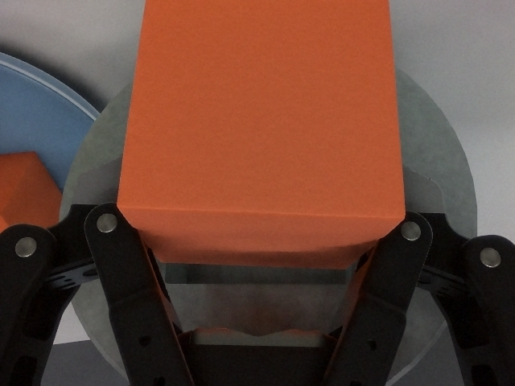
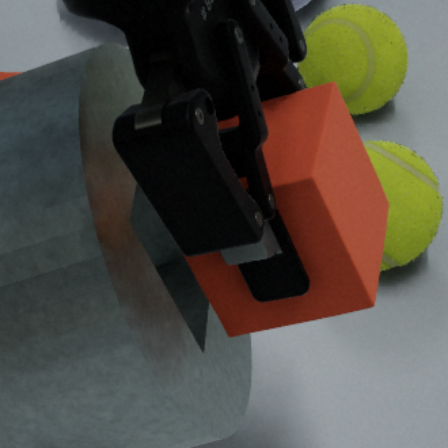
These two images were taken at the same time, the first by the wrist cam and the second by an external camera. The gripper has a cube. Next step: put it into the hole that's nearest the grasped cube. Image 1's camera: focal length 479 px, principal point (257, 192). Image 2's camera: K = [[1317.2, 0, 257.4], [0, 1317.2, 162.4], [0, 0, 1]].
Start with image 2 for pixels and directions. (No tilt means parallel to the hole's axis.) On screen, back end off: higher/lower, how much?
Lower, 4°

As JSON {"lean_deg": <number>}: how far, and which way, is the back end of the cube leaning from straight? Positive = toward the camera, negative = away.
{"lean_deg": 7}

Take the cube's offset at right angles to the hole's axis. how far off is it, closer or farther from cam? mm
closer, 0.9 mm

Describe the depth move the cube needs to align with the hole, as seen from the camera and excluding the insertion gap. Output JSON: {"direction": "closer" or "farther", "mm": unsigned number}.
{"direction": "farther", "mm": 0.9}

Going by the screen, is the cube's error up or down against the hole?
The error is down on the screen.

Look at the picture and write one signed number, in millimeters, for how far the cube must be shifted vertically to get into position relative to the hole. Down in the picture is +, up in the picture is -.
-0.8 mm
